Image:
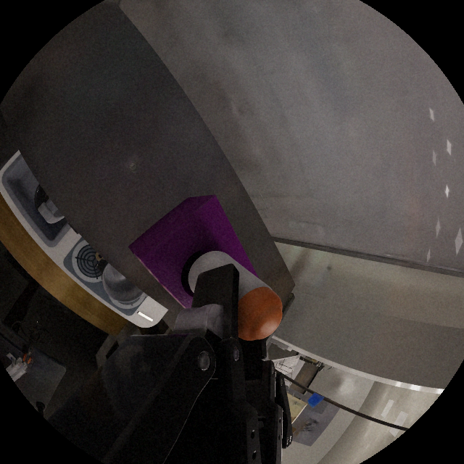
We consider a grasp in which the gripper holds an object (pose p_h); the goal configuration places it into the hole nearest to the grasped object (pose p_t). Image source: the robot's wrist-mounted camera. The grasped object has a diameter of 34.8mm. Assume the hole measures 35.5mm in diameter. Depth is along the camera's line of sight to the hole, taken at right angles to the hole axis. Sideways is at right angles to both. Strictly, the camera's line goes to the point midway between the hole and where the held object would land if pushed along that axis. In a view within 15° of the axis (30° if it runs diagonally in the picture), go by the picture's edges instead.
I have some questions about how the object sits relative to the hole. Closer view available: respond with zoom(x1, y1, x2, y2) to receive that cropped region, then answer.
zoom(140, 210, 320, 390)
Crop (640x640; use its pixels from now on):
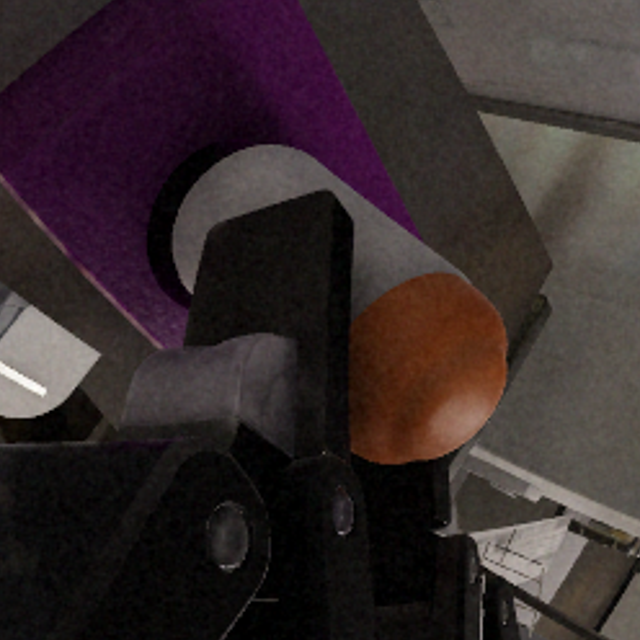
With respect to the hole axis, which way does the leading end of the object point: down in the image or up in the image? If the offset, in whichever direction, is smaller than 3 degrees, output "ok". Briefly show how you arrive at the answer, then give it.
Leading end at (251, 224)
50 mm back along its center line: (419, 375)
If it were straight, that would be at (462, 314)
The difference has a component of 73.0 px down in the image
At about 7.08 px/mm, that's 73.0 / 7.08 = 10.3 mm
Its rear end leans asin(10.3 / 50) = 12° that way, so its leading end points up in the image
Answer: up
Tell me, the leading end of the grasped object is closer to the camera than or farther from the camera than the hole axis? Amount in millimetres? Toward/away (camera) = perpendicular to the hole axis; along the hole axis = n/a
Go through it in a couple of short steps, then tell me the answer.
Leading end at (251, 224), hole at (227, 228)
Gap along the axis ≈ 3.8 mm
Pushed straight in, it lands at (239, 218)
Its miss has a component of 6.7 px farther from the camera
Scale that way ≈ 3.99 px/mm
Offset = 6.7 / 3.99 = 1.7 mm
Answer: 1.7 mm farther
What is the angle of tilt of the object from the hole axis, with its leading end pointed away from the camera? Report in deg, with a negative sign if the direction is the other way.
2
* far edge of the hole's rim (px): (287, 256)
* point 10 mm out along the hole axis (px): (258, 243)
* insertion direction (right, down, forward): [-0.67, -0.10, 0.73]
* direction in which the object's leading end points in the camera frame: [-0.55, -0.26, 0.80]
